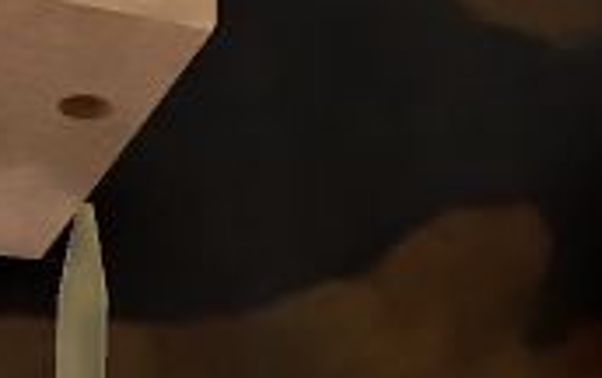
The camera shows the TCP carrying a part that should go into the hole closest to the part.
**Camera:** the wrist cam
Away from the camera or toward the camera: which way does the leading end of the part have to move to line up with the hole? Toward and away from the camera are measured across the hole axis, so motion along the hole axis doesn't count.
Toward
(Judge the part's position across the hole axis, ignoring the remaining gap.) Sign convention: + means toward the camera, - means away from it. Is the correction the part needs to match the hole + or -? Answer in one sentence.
The correction is +.
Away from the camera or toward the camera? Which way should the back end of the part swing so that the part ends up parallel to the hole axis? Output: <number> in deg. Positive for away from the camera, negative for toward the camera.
-2
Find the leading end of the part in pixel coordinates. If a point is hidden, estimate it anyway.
(85, 205)
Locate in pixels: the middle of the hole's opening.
(86, 108)
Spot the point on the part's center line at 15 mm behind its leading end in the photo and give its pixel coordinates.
(83, 318)
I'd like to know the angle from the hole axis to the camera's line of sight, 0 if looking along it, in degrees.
64 degrees
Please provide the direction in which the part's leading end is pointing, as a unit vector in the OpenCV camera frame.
[-0.02, -0.96, 0.28]
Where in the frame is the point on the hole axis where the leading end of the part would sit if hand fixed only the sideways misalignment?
(83, 192)
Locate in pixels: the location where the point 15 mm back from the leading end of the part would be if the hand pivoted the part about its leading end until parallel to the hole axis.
(80, 317)
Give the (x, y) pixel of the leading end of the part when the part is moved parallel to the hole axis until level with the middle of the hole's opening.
(88, 123)
